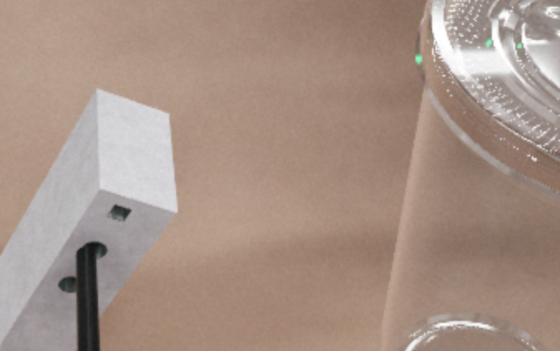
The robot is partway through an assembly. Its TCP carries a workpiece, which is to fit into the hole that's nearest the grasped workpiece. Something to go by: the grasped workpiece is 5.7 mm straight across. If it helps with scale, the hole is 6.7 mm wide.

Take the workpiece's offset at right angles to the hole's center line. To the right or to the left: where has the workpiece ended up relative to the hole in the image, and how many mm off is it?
To the left, 2 mm
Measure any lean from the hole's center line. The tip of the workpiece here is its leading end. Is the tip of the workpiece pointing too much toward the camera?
No
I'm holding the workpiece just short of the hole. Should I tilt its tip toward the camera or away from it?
Toward the camera.
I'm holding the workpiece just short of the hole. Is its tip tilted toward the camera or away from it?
Away from the camera.
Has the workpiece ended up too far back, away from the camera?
No
